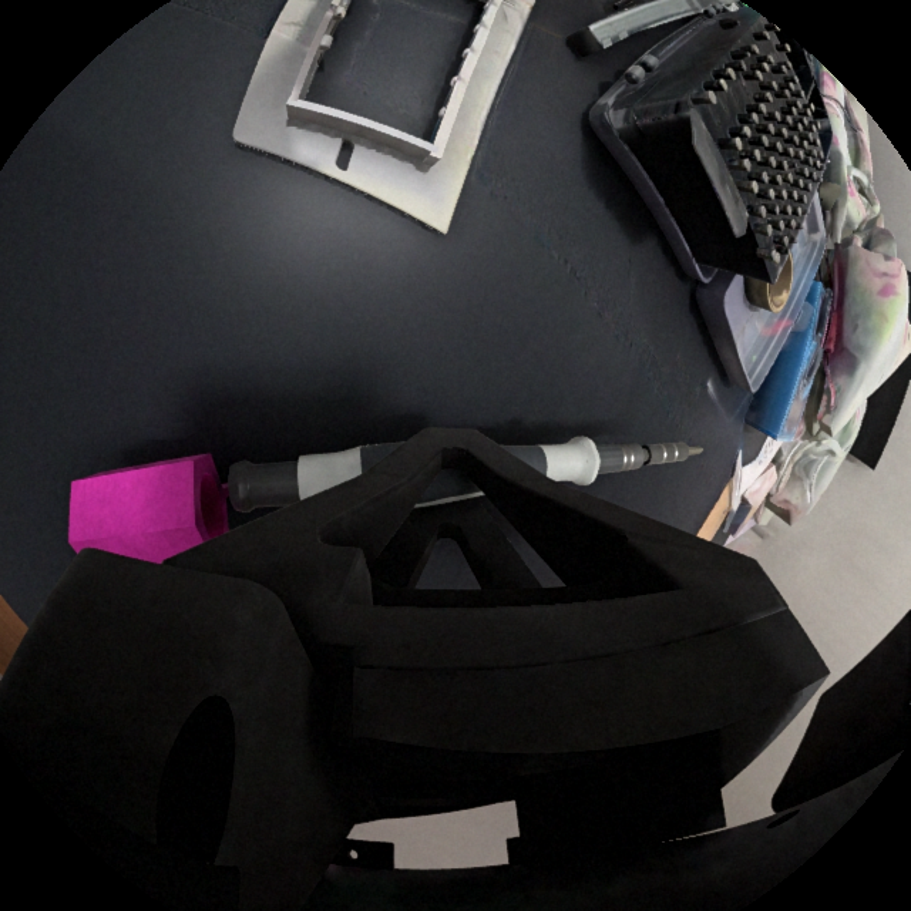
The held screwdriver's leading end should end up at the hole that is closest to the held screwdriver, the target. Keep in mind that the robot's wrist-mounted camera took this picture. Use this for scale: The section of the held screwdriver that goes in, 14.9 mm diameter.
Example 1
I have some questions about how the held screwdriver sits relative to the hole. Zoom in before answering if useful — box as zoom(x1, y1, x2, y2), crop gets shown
zoom(180, 360, 410, 590)
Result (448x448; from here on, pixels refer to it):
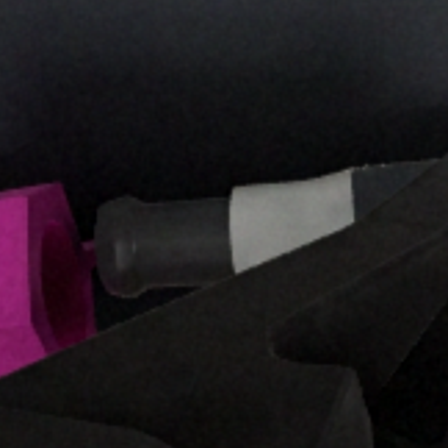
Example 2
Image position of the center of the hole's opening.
[64, 289]
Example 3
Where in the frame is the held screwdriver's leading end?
[109, 247]
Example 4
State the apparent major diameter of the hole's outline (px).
140 px
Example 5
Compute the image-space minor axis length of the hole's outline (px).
41 px
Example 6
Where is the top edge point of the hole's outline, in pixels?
[54, 220]
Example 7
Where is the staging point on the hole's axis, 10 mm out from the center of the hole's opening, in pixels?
[137, 278]
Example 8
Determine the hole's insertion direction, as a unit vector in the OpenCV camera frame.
[-0.93, 0.14, -0.34]
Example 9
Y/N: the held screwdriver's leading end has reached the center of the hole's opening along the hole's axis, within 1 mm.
No
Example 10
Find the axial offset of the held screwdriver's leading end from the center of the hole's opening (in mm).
5 mm
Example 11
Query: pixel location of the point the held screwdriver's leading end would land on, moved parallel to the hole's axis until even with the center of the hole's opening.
[75, 252]
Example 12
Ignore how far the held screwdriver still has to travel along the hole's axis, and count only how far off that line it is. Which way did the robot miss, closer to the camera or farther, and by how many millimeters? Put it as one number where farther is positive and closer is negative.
+8 mm
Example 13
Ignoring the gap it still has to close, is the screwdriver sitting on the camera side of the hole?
No
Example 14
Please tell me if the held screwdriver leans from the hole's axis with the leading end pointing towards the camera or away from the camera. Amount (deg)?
Away, 5 degrees
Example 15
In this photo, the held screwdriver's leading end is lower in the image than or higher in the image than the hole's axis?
Higher
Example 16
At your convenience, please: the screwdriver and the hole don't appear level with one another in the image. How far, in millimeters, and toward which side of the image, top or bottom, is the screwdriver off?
Toward the top, 4 mm
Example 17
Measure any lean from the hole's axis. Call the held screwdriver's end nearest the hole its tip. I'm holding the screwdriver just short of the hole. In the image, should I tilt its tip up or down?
Down
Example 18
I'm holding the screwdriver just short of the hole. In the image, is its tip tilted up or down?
Up
